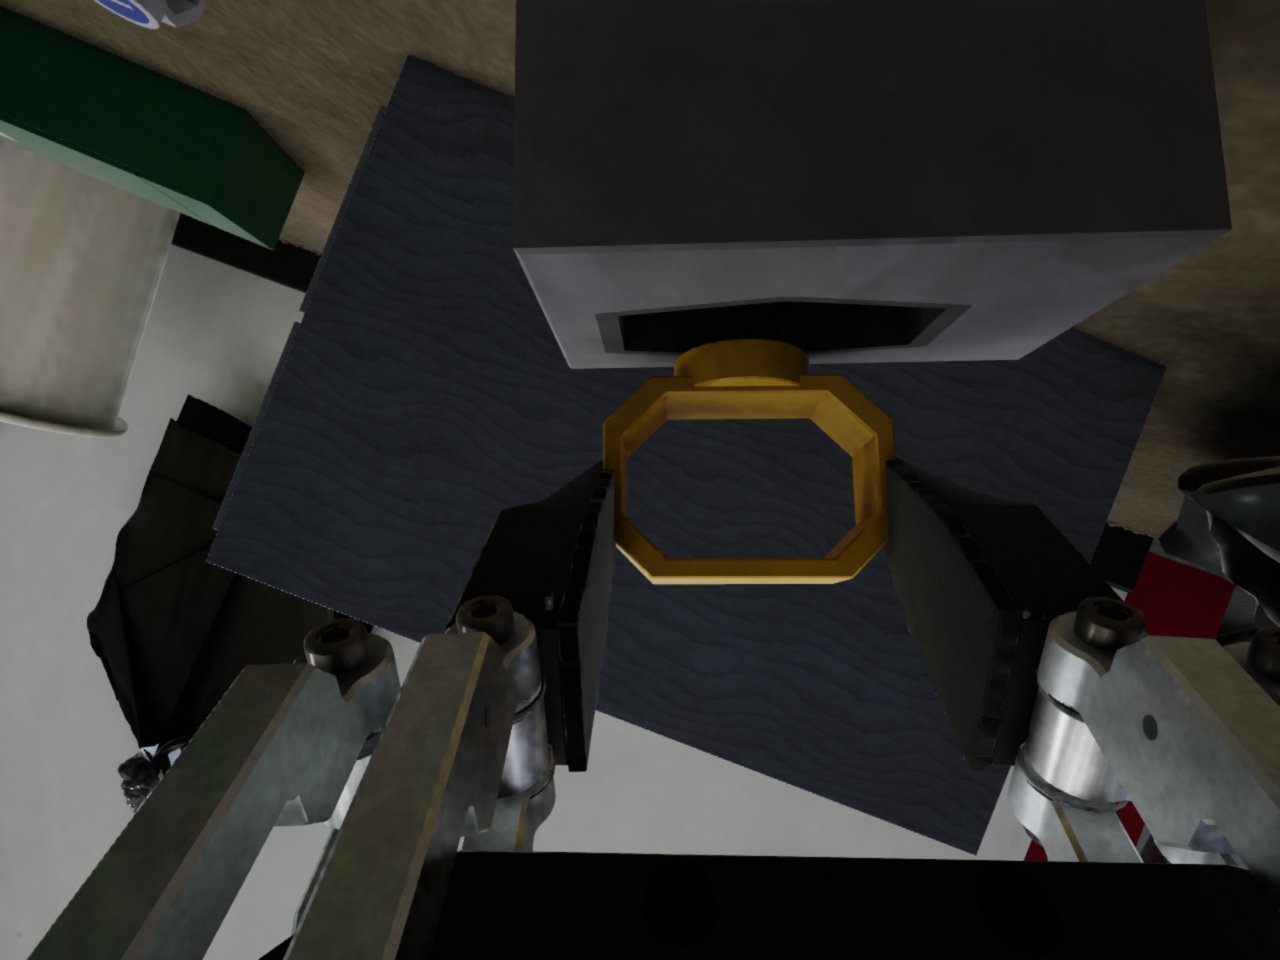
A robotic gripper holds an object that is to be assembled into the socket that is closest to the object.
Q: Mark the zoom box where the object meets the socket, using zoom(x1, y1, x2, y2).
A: zoom(490, 70, 1180, 760)
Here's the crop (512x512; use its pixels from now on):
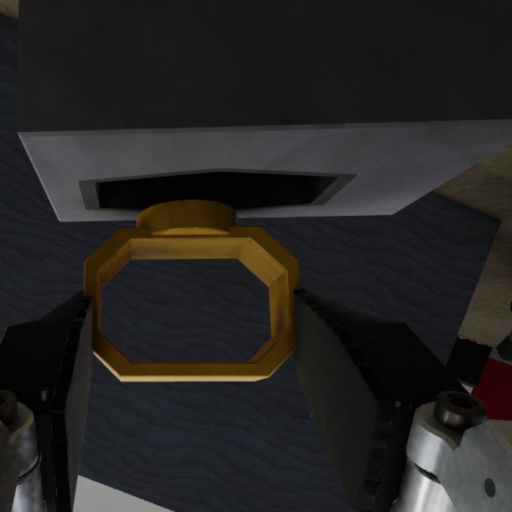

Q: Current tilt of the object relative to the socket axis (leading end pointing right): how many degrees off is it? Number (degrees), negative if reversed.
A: 0

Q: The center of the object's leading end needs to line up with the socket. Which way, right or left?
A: Right

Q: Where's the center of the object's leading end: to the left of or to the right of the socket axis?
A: Left

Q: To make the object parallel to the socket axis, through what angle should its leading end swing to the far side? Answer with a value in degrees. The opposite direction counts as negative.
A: -4

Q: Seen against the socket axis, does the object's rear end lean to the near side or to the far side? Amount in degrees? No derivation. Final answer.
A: 4° to the near side

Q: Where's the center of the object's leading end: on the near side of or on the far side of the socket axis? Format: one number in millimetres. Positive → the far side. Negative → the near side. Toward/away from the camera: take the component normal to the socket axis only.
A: 7
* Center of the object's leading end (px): [186, 217]
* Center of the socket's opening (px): [209, 193]
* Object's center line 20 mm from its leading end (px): [188, 298]
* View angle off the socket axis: 72°
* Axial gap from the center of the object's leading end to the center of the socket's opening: 3 mm
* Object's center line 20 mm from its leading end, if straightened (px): [188, 299]
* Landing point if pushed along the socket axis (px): [185, 204]
